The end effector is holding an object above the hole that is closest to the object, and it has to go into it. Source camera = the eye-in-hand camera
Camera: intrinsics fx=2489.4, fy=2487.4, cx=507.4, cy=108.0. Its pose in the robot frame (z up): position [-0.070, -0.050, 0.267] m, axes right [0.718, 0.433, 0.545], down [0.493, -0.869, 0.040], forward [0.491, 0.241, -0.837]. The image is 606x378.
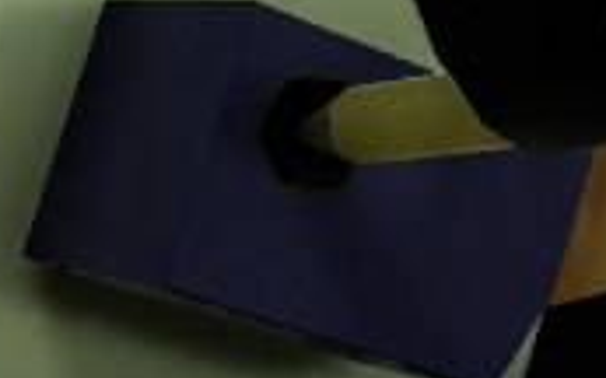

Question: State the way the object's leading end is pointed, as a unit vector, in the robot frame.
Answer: [-0.06, -0.17, -0.98]
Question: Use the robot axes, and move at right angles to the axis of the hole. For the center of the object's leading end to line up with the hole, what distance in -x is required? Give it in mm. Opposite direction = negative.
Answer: -2.6
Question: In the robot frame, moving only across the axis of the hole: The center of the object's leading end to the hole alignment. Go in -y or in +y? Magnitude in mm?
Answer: 1.3 mm +y
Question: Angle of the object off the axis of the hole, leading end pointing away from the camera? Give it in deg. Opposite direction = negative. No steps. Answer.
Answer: -7
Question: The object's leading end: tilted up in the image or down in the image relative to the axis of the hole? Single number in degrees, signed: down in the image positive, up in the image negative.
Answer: 8
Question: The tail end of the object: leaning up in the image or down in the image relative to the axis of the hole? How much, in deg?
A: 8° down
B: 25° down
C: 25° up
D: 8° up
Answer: D
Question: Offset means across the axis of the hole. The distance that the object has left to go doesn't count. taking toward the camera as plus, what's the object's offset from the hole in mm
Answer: +2.9 mm
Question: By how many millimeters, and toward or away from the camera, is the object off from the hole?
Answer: 2.9 mm toward the camera.
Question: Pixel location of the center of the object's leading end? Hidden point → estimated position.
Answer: (294, 134)
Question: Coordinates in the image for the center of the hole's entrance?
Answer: (314, 134)
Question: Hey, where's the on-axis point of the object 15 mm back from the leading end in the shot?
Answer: (383, 122)
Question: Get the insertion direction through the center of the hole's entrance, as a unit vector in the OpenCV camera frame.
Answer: [-0.55, -0.04, 0.84]
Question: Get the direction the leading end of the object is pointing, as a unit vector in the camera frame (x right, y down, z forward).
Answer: [-0.65, 0.08, 0.75]
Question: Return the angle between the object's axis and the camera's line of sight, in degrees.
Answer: 36
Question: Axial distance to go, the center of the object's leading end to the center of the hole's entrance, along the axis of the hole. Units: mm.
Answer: 0.9 mm
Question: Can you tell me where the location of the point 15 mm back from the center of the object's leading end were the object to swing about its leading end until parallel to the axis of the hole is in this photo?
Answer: (366, 141)
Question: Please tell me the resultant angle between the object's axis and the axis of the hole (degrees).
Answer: 11
